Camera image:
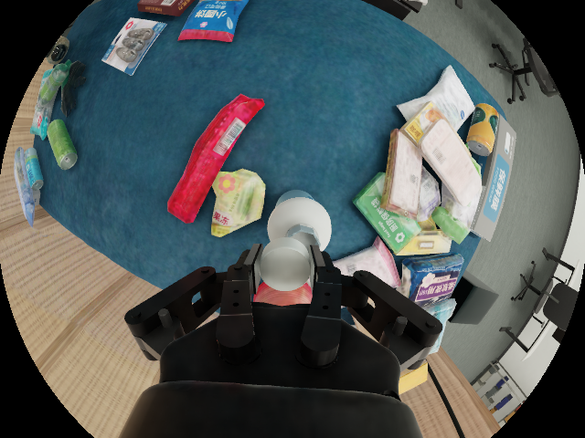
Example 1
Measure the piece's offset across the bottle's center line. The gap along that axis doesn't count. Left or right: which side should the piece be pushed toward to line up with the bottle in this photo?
right
